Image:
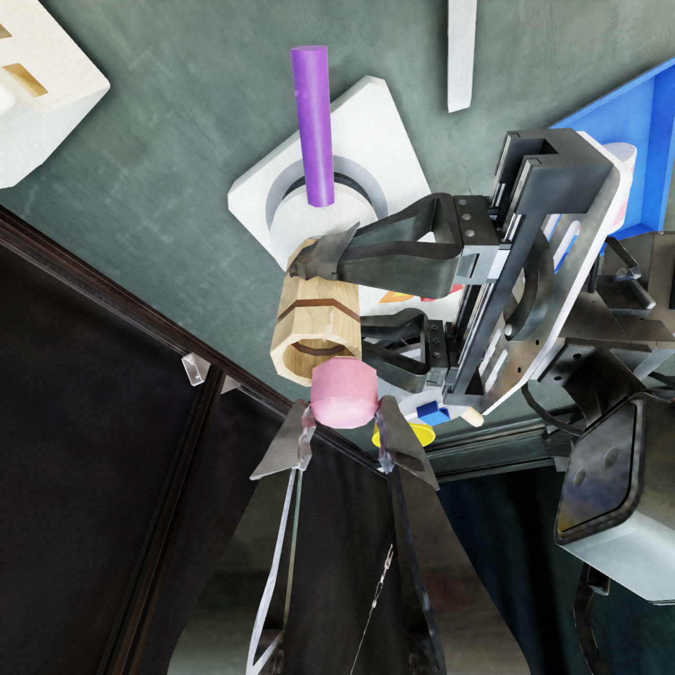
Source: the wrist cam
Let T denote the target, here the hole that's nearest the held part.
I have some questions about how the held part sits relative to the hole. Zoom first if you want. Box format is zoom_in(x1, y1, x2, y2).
zoom_in(260, 240, 480, 460)
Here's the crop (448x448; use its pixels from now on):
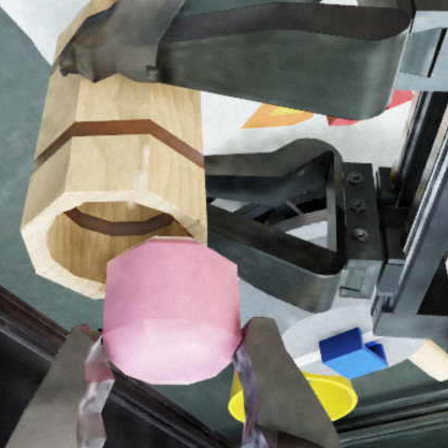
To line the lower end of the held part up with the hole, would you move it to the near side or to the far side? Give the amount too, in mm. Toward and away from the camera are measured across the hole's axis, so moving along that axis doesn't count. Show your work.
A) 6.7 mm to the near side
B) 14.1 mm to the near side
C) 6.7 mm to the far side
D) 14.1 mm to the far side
Leading end at (171, 258), hole at (116, 251)
Gap along the axis ≈ 6.3 mm
Pushed straight in, it lands at (171, 235)
Its miss has a component of 17.6 px to the near side
Scale that way ≈ 2.62 px/mm
Offset = 17.6 / 2.62 = 6.7 mm
Answer: C
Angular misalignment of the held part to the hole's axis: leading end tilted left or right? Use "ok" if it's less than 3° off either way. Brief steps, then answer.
Leading end at (171, 258)
20 mm back along its center line: (170, 344)
If it were straight, that would be at (171, 340)
The difference has a component of 0.4 px left
At about 5.0 px/mm, that's 0.4 / 5.0 = 0.1 mm
Its rear end leans asin(0.1 / 20) = 0° that way
Answer: ok
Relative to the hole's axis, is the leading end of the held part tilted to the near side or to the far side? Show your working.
If it were straight, the held part would be seen about 54° from end-on
It's seen about 60° from end-on
Its rear end leans 60 - 54 = 6° to the far side, so its leading end points to the near side
Answer: Near side
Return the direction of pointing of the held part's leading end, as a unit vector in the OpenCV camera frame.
[0.02, -0.82, 0.58]
